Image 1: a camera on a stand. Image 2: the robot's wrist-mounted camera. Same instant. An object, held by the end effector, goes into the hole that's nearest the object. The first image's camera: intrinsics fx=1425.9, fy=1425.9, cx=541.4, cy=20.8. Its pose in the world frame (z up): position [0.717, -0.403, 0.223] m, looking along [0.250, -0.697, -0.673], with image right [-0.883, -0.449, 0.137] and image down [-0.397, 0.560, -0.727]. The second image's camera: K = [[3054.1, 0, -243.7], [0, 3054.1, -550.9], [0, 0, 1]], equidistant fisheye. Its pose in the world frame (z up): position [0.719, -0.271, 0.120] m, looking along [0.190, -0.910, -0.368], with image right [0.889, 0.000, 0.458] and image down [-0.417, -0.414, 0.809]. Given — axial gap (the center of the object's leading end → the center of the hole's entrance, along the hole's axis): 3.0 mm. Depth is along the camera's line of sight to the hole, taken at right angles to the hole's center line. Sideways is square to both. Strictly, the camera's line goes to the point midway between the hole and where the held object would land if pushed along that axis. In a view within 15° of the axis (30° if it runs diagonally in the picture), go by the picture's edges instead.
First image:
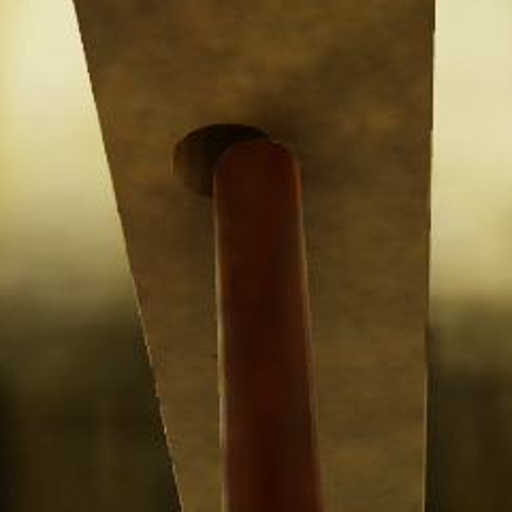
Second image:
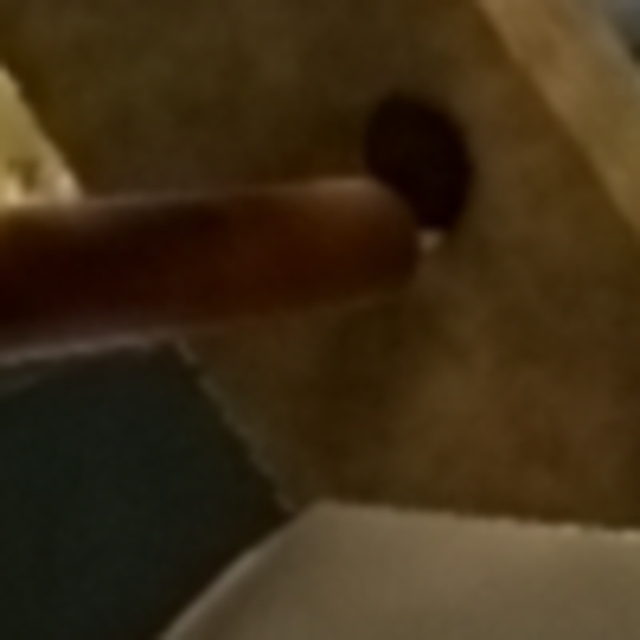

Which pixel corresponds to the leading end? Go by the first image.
(256, 158)
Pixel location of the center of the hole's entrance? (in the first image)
(228, 162)
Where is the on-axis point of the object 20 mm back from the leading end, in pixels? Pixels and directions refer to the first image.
(264, 330)
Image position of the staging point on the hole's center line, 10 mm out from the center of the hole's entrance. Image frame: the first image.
(226, 236)
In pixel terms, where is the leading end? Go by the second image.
(374, 243)
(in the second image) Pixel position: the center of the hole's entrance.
(393, 169)
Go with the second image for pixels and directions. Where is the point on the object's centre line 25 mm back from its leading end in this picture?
(213, 265)
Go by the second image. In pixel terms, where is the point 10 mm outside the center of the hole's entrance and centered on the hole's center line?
(347, 186)
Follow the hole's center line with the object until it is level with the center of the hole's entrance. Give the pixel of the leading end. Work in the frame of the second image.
(388, 237)
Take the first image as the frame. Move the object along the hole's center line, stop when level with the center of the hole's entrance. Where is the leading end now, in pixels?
(256, 136)
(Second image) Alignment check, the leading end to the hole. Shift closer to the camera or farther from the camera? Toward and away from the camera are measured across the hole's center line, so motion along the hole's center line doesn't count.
closer
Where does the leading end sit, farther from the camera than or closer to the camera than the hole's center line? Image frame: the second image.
farther
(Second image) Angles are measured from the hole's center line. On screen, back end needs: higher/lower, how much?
Lower, 6°
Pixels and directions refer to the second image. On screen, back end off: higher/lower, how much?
Higher, 6°
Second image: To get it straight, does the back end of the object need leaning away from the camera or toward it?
Toward the camera
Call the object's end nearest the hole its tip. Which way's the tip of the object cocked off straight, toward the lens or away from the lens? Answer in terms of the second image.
Toward
